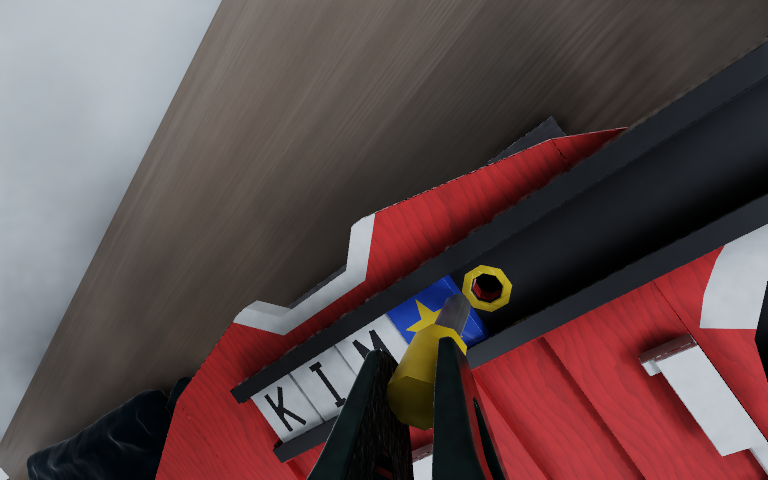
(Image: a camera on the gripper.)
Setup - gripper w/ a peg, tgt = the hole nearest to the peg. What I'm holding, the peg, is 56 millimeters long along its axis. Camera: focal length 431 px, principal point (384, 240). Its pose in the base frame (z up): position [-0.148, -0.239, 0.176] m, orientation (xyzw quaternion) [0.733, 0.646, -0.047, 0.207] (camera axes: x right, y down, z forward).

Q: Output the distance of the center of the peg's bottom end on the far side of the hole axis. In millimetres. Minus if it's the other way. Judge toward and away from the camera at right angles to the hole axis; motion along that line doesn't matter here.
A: 4.7
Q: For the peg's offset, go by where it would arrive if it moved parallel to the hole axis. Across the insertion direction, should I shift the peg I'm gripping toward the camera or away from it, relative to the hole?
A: I should shift it toward the camera.
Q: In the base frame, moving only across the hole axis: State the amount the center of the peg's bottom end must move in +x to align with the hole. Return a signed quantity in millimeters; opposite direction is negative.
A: -0.9
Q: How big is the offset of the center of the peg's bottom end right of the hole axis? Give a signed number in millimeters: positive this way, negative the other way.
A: -7.2
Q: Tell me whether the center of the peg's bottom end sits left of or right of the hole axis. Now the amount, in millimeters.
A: 7.2 mm left
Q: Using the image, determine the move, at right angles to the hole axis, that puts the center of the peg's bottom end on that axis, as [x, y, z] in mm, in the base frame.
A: [-0.9, 8.6, 0.0]
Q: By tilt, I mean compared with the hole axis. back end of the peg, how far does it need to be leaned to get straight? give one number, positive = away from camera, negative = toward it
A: -6°
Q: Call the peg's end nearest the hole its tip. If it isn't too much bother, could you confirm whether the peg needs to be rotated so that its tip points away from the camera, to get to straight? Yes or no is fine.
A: Yes
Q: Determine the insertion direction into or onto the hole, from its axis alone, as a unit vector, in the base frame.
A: [0.00, 0.00, -1.00]
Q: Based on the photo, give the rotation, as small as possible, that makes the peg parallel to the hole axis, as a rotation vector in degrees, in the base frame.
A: [-2, -6, 0]
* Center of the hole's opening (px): (486, 288)
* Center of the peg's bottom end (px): (459, 302)
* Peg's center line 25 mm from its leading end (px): (443, 338)
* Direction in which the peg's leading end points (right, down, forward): [0.36, -0.34, 0.87]
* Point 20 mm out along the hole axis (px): (479, 308)
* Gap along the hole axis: 11.2 mm
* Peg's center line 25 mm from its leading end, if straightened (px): (445, 331)
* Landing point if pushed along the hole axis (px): (464, 291)
